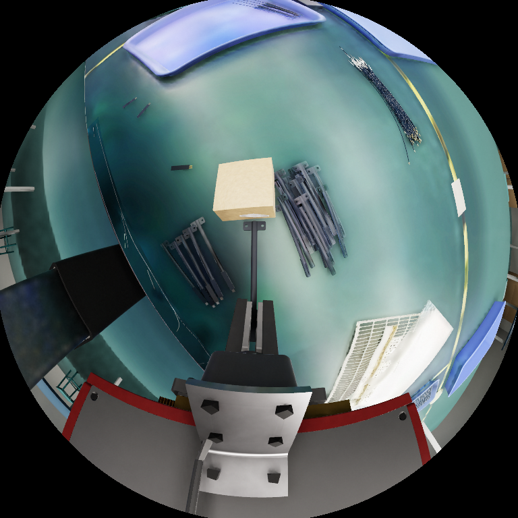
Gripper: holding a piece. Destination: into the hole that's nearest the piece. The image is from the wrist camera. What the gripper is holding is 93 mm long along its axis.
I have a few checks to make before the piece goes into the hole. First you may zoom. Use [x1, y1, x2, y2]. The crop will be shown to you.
[190, 180, 310, 300]
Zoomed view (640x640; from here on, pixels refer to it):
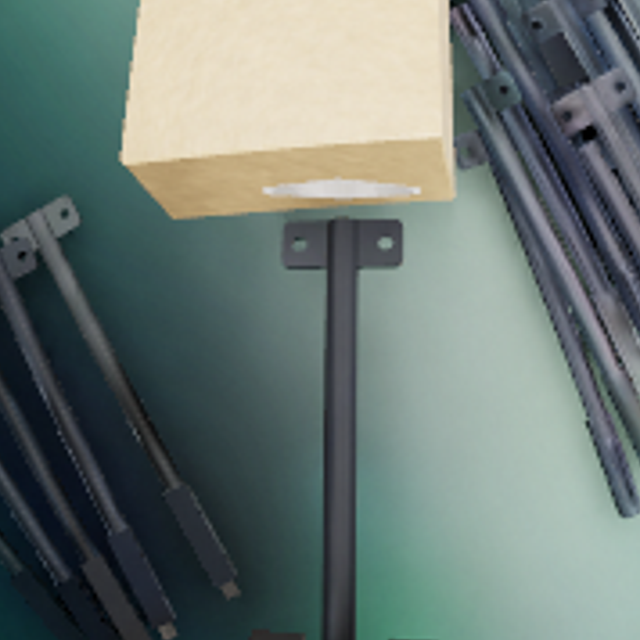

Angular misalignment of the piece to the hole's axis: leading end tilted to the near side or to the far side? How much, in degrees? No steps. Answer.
1° to the near side
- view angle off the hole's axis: 65°
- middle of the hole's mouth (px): (341, 189)
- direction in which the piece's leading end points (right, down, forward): [0.01, -0.98, 0.18]
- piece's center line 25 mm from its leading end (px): (340, 383)
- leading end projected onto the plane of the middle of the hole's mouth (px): (343, 199)

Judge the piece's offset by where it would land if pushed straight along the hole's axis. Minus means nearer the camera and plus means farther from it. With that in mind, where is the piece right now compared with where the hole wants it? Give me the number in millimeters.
+4 mm
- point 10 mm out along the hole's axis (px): (340, 251)
